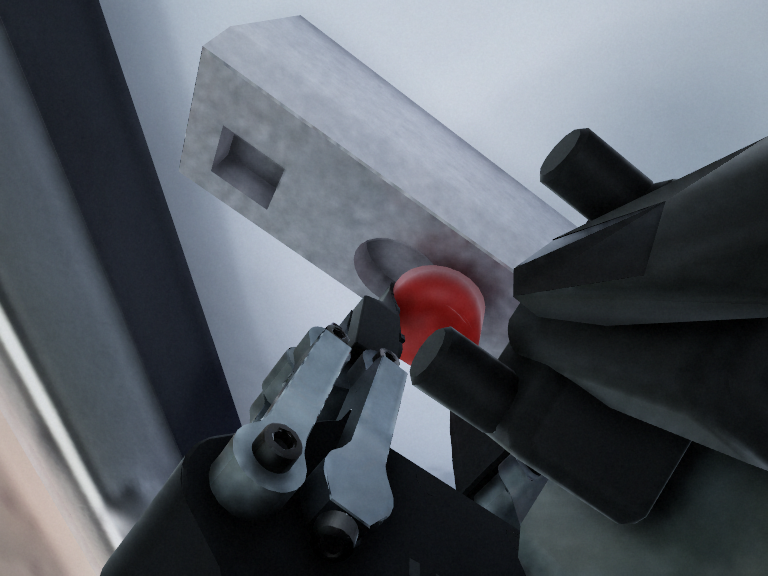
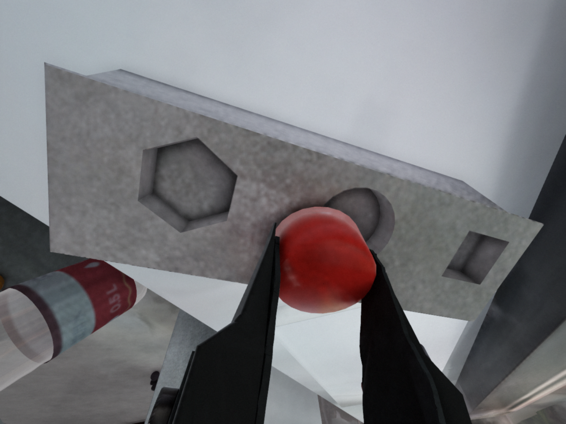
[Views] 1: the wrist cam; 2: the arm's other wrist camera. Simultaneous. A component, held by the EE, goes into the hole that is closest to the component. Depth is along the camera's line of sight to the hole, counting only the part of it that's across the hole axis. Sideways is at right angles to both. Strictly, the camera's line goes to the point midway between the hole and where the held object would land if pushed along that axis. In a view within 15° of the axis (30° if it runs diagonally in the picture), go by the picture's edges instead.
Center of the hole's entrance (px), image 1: (397,275)
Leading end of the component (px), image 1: (437,303)
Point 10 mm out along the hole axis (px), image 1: (385,295)
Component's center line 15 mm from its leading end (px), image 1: (428,333)
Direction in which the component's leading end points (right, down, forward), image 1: [0.26, -0.60, 0.76]
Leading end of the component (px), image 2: (315,244)
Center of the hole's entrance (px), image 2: (354,229)
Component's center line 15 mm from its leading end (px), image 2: (322,277)
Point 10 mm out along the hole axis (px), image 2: (367,241)
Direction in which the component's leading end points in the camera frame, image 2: [0.00, -0.52, 0.86]
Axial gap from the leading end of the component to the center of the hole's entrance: 6 mm
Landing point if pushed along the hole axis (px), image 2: (311,237)
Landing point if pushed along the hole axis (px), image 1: (443,291)

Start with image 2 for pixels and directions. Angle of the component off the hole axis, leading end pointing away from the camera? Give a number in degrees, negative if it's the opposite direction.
-4.5

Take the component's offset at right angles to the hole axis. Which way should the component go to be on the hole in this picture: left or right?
right

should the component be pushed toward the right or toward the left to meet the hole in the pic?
toward the right

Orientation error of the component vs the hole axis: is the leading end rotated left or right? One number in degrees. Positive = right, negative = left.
12.5

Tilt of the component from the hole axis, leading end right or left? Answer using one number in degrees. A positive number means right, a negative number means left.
12.5

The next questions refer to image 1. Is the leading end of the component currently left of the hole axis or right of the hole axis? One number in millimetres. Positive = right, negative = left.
17

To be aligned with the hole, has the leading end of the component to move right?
No
